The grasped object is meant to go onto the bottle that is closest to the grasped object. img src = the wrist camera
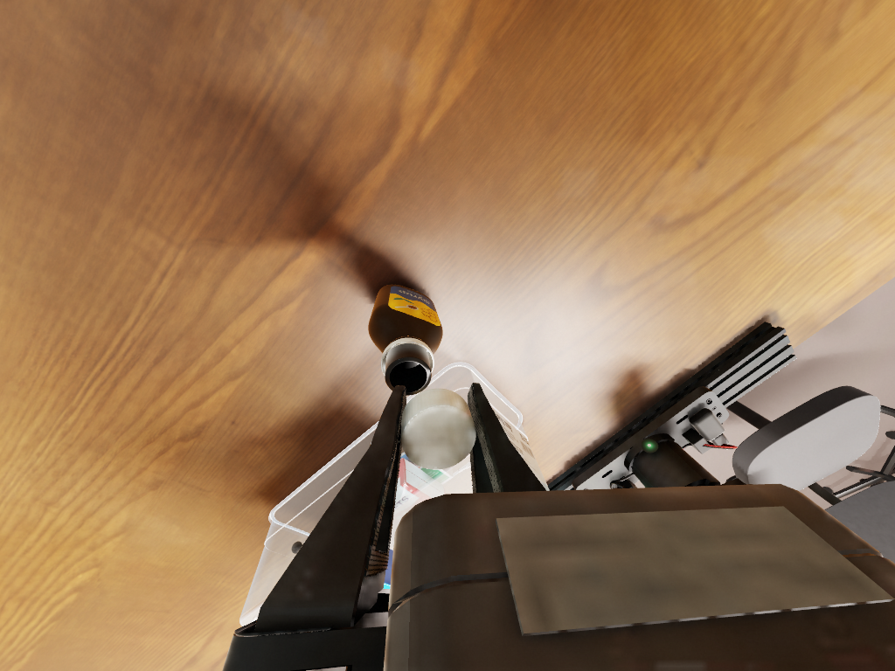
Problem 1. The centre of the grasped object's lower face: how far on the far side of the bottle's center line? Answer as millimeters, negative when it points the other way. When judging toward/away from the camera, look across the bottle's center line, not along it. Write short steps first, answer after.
Leading end at (436, 419), bottle at (408, 377)
Gap along the axis ≈ 30.8 mm
Pushed straight on, it lands at (429, 379)
Its miss has a component of 4.6 px to the far side
Scale that way ≈ 1.55 px/mm
Offset = 4.6 / 1.55 = 3.0 mm
Answer: 3.0
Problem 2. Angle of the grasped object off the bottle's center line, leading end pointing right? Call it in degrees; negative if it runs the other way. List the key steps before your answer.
Leading end at (436, 419)
10 mm back along its center line: (438, 433)
If it were straight, that would be at (439, 437)
The difference has a component of 0.2 px left
At about 2.46 px/mm, that's 0.2 / 2.46 = 0.1 mm
Its tail end leans asin(0.1 / 10) = 1° that way, so its leading end points right
Answer: 1
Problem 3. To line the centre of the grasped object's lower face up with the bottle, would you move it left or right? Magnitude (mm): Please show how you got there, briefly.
Leading end at (436, 419), bottle at (408, 377)
Gap along the axis ≈ 30.8 mm
Pushed straight on, it lands at (429, 379)
Its miss has a component of 21.0 px right
Scale that way ≈ 1.89 px/mm
Offset = 21.0 / 1.89 = 11.1 mm
Answer: 11.1 mm left
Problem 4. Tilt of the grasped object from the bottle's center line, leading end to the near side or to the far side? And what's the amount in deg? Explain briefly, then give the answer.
If it were straight, the grasped object would be seen about 43° from end-on
It's seen about 32° from end-on
Its tail end leans 43 - 32 = 11° to the near side, so its leading end points to the far side
Answer: 11 deg to the far side
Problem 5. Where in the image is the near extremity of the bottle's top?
(406, 357)
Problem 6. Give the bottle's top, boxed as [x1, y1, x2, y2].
[384, 357, 431, 396]
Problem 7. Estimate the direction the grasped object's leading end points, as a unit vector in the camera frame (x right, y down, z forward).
[-0.13, -0.26, 0.96]
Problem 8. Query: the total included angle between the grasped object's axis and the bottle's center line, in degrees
11
